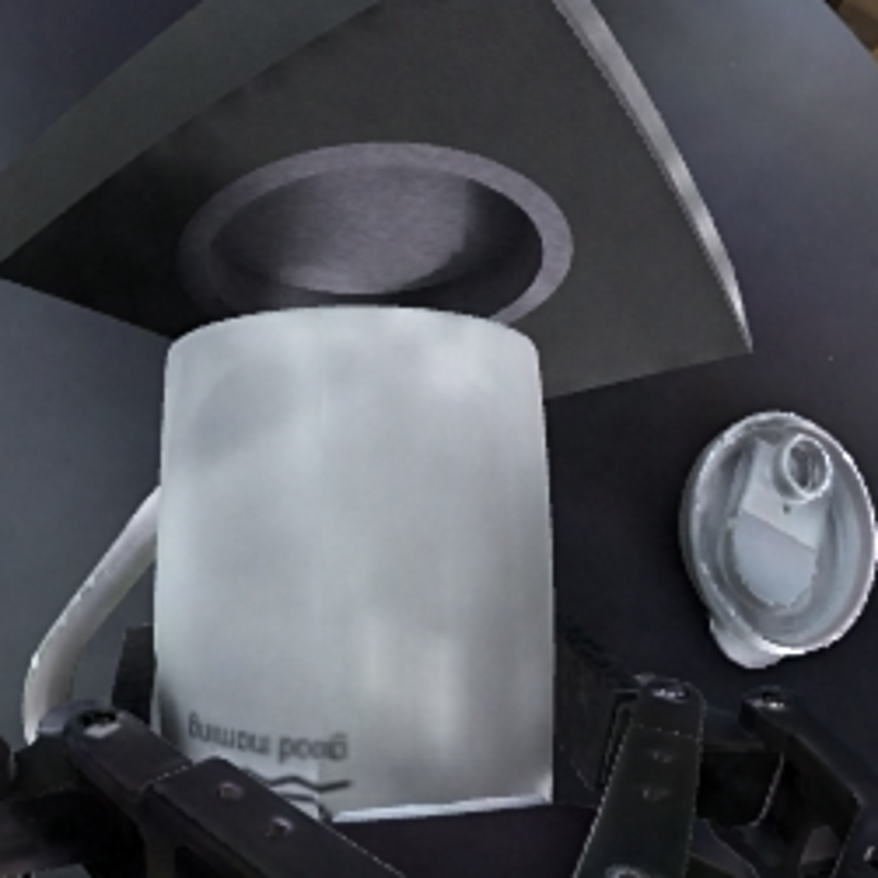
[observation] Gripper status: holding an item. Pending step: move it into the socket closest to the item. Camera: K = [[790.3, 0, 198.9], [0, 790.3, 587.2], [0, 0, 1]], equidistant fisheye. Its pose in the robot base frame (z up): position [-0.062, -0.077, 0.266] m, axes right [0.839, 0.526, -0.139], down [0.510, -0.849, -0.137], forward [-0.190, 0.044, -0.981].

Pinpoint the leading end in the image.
[353, 346]

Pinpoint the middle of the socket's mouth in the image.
[378, 269]

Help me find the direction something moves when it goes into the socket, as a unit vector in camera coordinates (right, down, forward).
[0.00, -0.99, 0.14]

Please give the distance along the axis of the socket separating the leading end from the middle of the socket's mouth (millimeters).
24.2 mm

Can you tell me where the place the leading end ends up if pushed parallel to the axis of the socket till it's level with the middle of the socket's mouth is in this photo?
[344, 241]

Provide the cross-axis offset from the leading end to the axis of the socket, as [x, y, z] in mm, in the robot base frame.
[6.4, 4.1, -11.7]

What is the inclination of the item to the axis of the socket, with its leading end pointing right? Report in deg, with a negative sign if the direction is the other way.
2

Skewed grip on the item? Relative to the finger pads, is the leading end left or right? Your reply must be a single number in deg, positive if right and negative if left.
0

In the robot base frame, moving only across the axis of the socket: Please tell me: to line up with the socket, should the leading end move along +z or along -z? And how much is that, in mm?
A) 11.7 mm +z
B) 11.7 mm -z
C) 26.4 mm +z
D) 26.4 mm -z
B

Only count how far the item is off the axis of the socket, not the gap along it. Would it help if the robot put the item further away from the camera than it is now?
Yes

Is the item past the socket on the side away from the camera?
No

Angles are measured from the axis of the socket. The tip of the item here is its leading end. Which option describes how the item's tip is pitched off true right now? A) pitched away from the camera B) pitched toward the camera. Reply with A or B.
B

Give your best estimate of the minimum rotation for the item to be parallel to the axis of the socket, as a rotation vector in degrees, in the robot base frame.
[-12, -8, 1]

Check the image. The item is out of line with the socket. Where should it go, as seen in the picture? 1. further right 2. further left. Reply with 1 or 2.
1

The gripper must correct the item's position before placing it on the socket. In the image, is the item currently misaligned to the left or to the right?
To the left

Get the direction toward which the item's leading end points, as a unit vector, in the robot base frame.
[-0.50, 0.83, 0.25]

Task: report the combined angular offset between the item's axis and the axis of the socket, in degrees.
15°
